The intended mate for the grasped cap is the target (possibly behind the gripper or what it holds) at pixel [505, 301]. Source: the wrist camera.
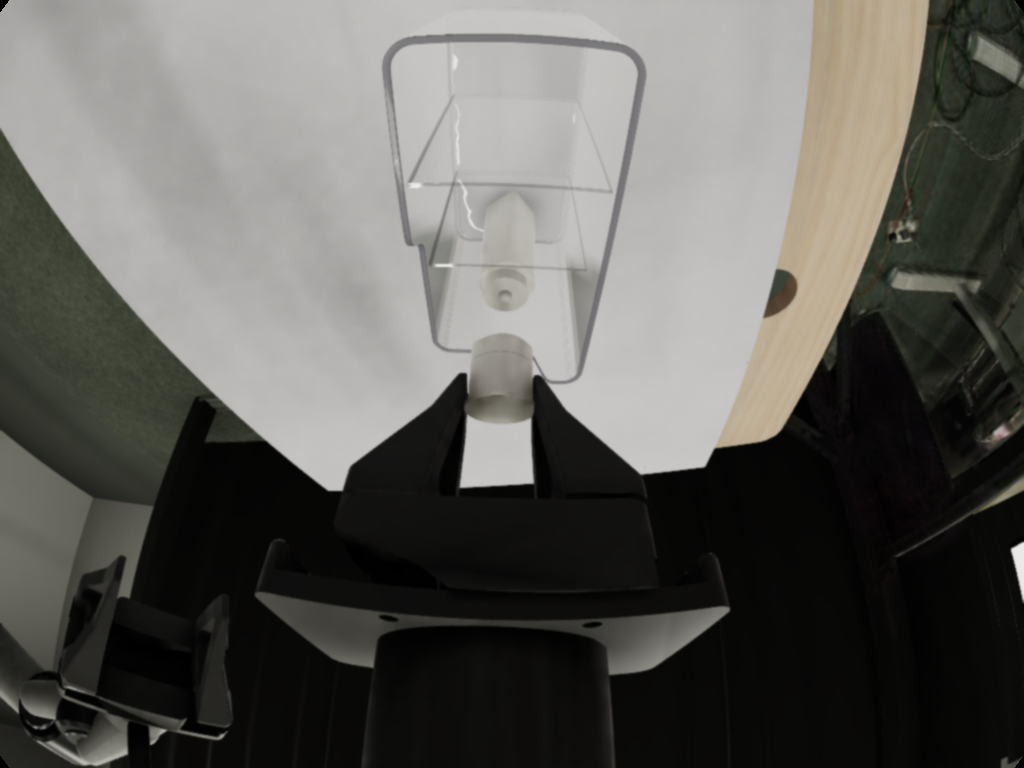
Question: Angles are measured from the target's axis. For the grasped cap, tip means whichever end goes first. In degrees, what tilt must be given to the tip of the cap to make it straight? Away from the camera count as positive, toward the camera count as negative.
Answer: +10°

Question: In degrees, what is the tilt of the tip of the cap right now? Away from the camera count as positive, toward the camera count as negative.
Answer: -10°

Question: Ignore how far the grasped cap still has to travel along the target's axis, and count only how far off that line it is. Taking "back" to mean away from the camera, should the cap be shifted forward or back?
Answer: forward

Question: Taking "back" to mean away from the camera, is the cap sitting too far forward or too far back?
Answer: too far back
